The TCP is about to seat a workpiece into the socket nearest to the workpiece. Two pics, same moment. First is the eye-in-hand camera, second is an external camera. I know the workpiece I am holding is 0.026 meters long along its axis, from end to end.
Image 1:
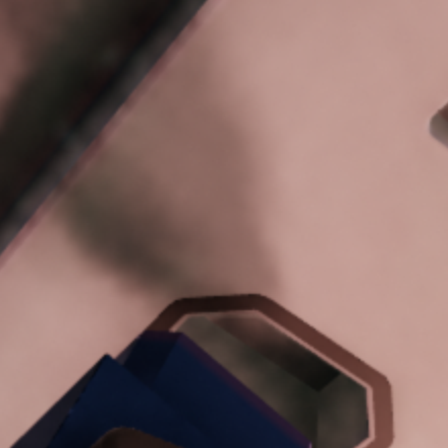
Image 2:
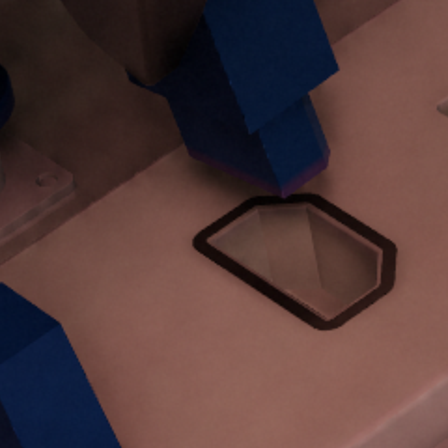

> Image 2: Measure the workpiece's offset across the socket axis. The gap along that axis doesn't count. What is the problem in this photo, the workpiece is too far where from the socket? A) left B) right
A

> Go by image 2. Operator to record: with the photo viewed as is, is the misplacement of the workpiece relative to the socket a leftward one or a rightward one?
Leftward

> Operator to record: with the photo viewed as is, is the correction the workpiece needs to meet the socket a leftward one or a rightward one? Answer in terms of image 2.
Rightward

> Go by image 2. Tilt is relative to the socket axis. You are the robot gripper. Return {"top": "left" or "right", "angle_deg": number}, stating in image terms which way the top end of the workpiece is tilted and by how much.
{"top": "left", "angle_deg": 9}

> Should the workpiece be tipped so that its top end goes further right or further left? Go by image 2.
right

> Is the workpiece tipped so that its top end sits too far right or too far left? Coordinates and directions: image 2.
left

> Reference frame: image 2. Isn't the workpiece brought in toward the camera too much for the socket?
No

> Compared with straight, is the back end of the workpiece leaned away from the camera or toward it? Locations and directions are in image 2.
Away from the camera

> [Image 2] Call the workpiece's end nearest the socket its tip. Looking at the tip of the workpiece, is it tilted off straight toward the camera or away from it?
Toward

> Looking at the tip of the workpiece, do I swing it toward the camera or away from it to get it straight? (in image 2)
Away
